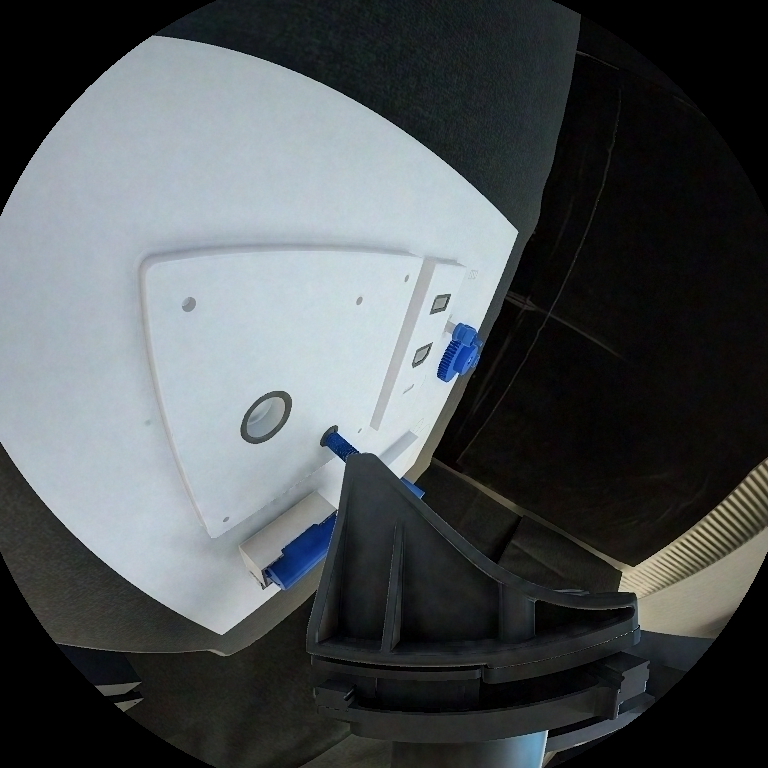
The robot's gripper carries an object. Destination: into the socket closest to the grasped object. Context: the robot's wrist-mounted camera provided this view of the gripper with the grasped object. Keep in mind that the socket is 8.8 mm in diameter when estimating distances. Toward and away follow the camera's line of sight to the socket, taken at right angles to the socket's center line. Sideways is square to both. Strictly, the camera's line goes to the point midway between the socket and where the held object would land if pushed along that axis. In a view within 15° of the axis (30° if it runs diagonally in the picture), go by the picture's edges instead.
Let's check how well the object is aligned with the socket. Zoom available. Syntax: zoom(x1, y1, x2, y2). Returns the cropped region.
zoom(280, 400, 380, 500)
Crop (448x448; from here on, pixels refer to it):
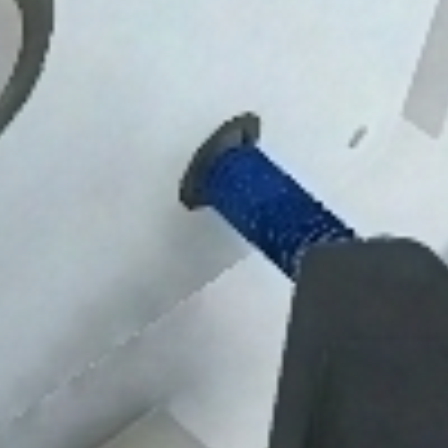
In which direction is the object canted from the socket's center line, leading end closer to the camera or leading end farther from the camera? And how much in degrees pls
farther, 10.6°
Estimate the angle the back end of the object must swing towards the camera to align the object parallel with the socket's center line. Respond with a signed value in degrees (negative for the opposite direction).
-10.6
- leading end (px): (229, 173)
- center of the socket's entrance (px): (220, 161)
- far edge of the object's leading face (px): (246, 186)
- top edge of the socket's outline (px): (246, 130)
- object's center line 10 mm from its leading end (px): (289, 226)
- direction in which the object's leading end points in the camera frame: [-0.71, -0.45, 0.54]
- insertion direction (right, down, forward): [-0.78, -0.50, 0.37]
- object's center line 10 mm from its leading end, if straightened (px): (297, 227)
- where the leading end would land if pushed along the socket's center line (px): (219, 164)
